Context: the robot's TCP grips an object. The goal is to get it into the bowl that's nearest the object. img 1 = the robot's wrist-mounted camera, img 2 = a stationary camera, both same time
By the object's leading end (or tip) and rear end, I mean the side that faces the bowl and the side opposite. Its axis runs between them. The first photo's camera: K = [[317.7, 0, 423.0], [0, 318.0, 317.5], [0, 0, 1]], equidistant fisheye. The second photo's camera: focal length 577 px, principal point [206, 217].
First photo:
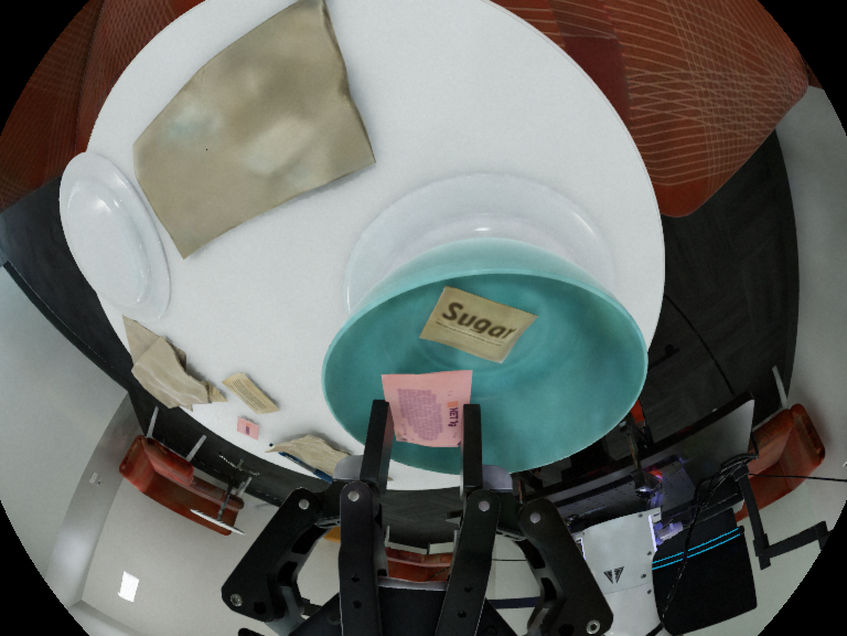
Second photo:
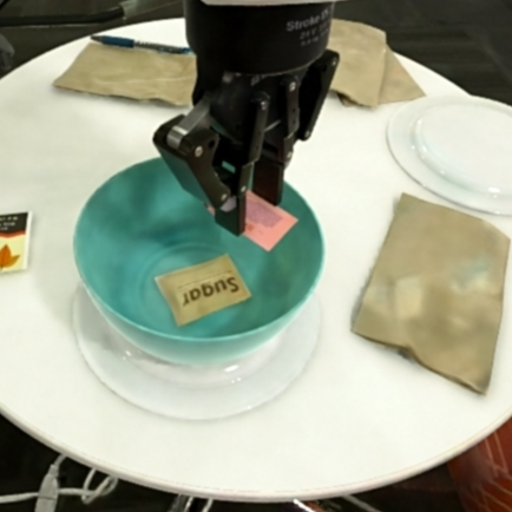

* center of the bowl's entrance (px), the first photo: [487, 414]
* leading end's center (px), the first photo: [433, 408]
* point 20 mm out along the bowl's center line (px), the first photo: [489, 449]
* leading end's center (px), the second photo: [249, 218]
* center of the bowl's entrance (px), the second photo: [199, 232]
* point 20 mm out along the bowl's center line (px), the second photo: [200, 212]
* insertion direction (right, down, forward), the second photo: [-0.04, 0.69, 0.72]
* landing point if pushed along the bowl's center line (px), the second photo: [248, 227]
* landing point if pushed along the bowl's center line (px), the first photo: [434, 390]

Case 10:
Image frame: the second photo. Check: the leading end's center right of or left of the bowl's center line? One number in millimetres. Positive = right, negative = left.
32.8

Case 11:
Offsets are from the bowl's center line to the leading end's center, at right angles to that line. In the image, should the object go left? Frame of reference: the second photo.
Yes

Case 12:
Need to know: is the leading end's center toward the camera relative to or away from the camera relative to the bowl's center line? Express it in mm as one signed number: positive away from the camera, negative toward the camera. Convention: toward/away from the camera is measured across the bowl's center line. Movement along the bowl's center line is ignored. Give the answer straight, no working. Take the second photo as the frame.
8.5

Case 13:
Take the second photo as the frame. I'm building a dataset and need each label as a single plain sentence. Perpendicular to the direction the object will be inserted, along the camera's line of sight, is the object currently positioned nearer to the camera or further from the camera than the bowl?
It is positioned further from the camera.

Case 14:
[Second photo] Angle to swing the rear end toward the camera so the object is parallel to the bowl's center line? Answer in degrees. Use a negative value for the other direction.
0
